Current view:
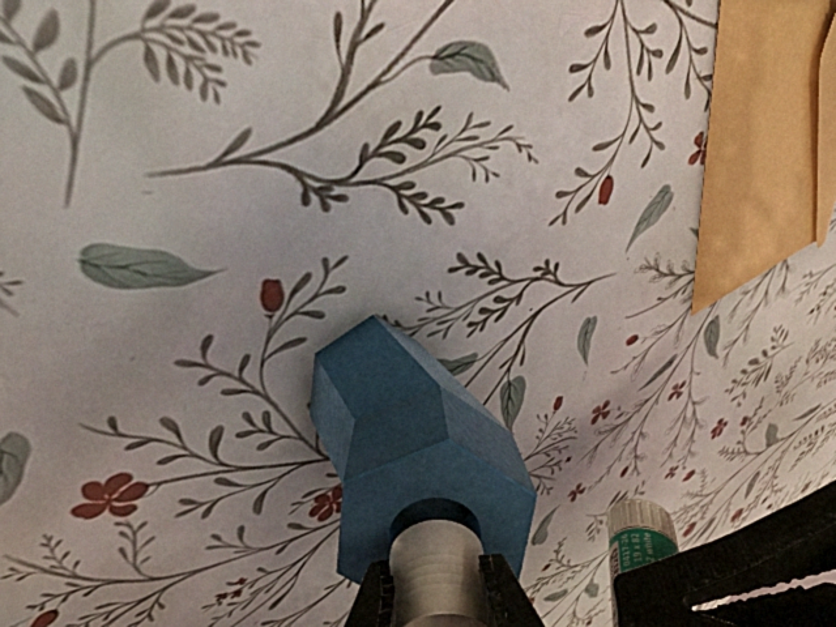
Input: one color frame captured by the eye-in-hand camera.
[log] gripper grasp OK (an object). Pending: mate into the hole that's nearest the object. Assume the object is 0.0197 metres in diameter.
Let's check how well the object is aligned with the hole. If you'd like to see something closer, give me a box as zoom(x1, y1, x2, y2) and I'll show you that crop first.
zoom(290, 400, 510, 620)
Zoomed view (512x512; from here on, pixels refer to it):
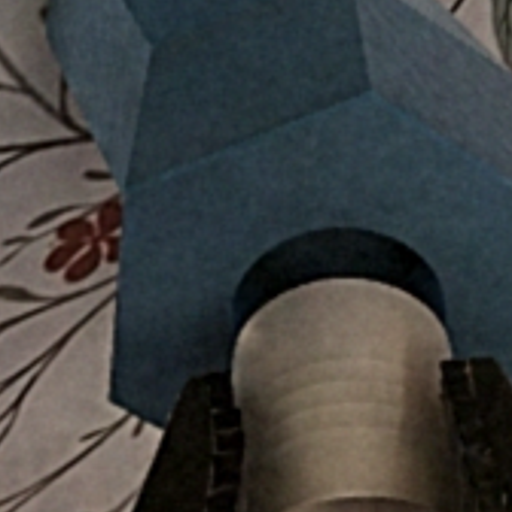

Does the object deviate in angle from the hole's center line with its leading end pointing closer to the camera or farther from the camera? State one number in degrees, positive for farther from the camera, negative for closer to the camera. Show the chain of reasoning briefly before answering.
Leading end at [341, 361]
10 mm back along its center line: [349, 462]
If it were straight, that would be at [350, 456]
The difference has a component of 5.8 px farther from the camera
At about 9.42 px/mm, that's 5.8 / 9.42 = 0.6 mm
Its rear end leans asin(0.6 / 10) = 3° that way, so its leading end points closer to the camera
Final answer: -3
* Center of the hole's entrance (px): [338, 318]
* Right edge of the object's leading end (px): [450, 353]
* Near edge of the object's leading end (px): [334, 277]
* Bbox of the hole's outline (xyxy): [230, 227, 445, 403]
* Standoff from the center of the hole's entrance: 4.9 mm
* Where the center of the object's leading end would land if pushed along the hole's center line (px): [338, 321]
